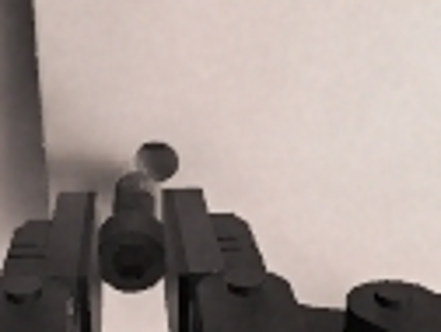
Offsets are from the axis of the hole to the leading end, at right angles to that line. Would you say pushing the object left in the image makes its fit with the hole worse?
Yes
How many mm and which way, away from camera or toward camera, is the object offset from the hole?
4 mm away from the camera.
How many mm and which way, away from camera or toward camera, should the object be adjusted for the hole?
4 mm toward the camera.
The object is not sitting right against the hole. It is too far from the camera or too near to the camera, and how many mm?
Too far from the camera, by 4 mm.
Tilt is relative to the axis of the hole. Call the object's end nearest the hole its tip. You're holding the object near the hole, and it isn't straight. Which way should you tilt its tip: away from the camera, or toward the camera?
toward
